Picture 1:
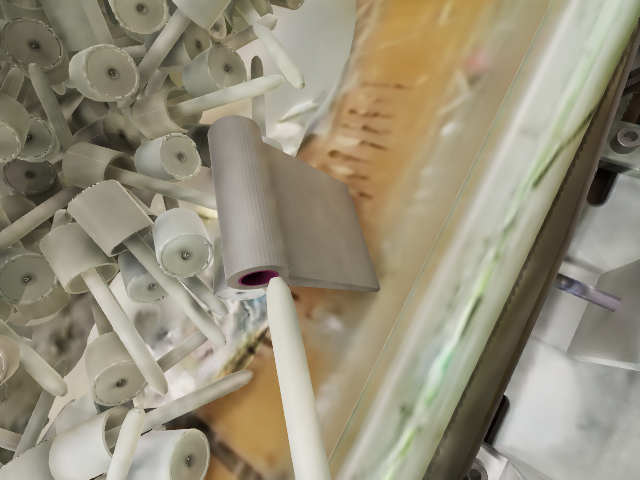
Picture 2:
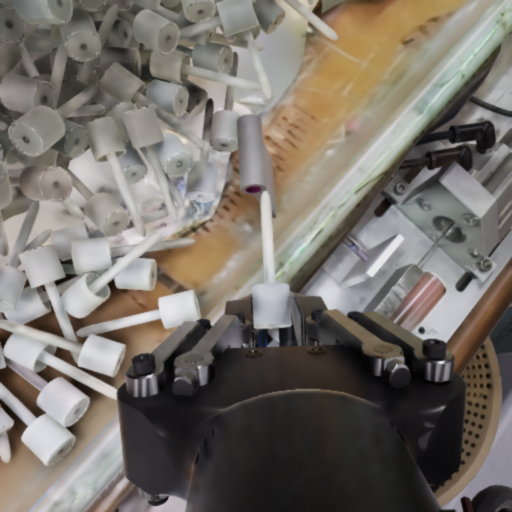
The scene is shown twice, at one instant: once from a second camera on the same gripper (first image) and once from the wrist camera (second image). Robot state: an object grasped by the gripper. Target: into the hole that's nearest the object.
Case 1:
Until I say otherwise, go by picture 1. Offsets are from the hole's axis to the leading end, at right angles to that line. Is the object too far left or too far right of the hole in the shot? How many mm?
Right, 3.6 mm
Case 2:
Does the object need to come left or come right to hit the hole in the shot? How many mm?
Left, 3.6 mm
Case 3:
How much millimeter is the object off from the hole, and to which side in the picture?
3.6 mm to the right
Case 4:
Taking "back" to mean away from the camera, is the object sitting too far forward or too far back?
too far forward
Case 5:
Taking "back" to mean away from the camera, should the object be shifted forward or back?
back
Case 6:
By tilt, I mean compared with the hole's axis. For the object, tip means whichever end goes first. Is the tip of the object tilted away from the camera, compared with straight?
No
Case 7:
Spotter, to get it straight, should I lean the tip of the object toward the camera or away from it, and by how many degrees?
Away from the camera, 2°
